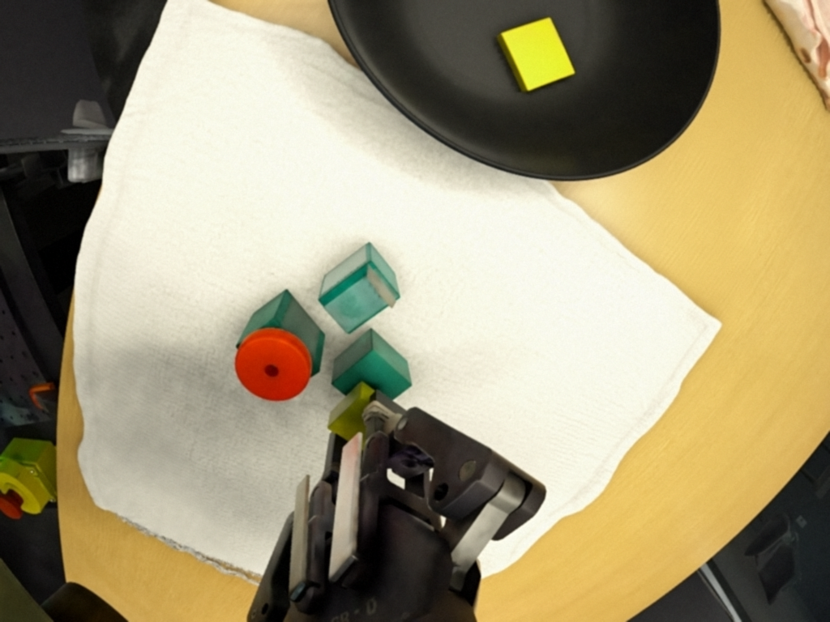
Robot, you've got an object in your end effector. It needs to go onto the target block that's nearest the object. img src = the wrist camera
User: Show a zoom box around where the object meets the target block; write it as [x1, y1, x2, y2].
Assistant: [250, 280, 430, 460]
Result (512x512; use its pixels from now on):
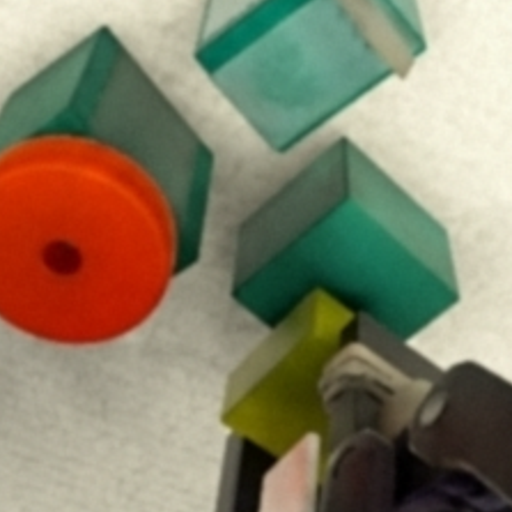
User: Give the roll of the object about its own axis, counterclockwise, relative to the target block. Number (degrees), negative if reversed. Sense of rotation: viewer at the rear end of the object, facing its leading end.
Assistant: +5.0
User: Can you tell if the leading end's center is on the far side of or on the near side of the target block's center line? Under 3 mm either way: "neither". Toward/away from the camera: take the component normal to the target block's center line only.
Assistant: Far side
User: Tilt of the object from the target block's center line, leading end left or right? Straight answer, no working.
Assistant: Right
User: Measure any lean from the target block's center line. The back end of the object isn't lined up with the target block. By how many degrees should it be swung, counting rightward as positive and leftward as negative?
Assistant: +2.5°
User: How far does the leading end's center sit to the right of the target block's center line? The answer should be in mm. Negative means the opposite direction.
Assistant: -3.3
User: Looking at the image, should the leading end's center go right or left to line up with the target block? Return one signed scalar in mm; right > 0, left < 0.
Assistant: +3.3
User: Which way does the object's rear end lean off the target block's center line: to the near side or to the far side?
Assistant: Near side
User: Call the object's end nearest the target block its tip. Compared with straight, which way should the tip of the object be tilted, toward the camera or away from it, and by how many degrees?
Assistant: Toward the camera, 4.1°
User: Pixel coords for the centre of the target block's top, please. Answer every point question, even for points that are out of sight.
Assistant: [346, 299]
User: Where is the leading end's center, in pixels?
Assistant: [331, 376]
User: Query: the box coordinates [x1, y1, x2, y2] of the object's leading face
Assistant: [225, 284, 438, 459]
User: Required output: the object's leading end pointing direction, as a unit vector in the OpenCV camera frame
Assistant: [-0.08, -0.35, 0.93]
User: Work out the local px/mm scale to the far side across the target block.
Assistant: 4.4
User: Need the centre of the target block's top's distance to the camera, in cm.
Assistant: 22.1 cm
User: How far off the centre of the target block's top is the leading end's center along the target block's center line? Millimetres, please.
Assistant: 8.7 mm
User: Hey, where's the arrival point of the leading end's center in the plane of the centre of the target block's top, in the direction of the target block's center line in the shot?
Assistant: [330, 348]
